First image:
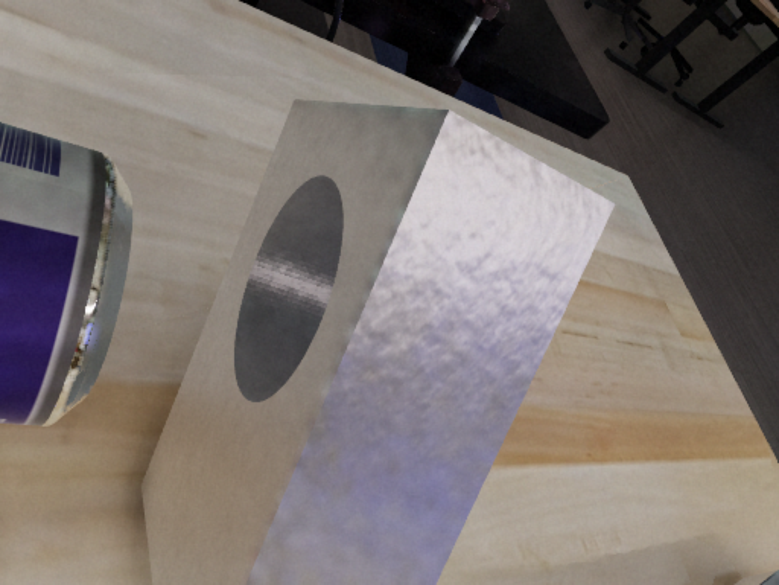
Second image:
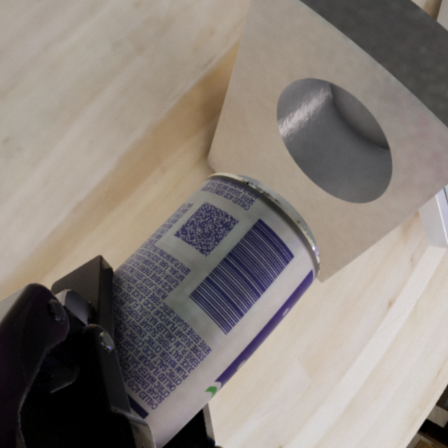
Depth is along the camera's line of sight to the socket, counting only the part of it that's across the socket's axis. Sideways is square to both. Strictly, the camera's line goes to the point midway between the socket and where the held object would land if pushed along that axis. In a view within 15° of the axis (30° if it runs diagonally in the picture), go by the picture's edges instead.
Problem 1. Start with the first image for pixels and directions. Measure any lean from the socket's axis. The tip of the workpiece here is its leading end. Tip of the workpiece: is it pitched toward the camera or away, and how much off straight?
Away, 4°

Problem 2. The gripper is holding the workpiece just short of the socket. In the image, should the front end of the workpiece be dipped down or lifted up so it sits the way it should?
down

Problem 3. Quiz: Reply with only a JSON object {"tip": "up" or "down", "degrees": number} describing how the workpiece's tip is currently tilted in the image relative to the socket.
{"tip": "up", "degrees": 6}

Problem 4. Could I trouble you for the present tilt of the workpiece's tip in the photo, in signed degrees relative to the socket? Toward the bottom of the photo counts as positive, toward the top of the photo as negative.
-6°

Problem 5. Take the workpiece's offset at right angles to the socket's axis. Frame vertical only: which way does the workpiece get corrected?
Toward the top

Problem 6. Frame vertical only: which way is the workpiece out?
Toward the bottom

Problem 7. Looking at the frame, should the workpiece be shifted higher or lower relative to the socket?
Higher
